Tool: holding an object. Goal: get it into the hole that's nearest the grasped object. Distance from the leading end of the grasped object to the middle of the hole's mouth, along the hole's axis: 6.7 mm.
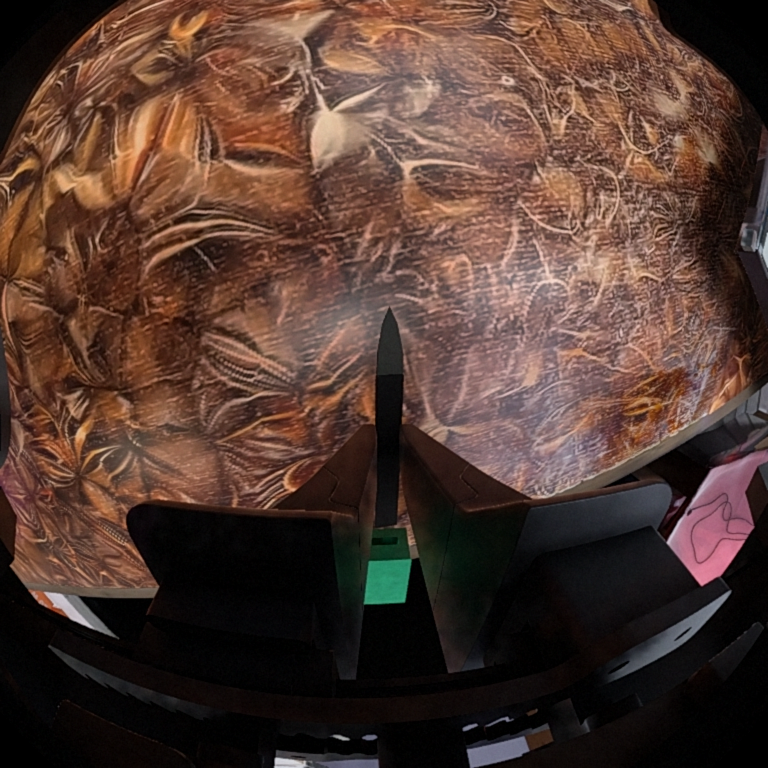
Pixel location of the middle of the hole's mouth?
(384, 541)

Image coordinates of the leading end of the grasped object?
(385, 525)

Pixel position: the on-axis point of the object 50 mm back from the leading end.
(389, 405)

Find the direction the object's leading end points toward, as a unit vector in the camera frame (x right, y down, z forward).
[-0.02, 0.93, 0.36]

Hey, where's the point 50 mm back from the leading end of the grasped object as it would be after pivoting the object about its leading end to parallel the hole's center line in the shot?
(389, 417)

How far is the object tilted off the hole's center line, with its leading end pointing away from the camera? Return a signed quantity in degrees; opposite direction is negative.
-8.3

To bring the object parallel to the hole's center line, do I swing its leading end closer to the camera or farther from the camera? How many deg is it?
farther, 8.3 degrees

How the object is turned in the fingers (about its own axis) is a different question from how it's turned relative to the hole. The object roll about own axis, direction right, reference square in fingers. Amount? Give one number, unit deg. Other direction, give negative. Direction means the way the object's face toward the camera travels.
9.1

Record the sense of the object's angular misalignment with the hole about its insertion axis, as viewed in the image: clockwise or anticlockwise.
anticlockwise

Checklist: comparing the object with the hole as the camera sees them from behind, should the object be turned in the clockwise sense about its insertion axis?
Yes

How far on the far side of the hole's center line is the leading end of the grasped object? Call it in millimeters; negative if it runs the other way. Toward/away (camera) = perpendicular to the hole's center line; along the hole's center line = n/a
2.6

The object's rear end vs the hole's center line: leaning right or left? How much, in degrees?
left, 0.3 degrees
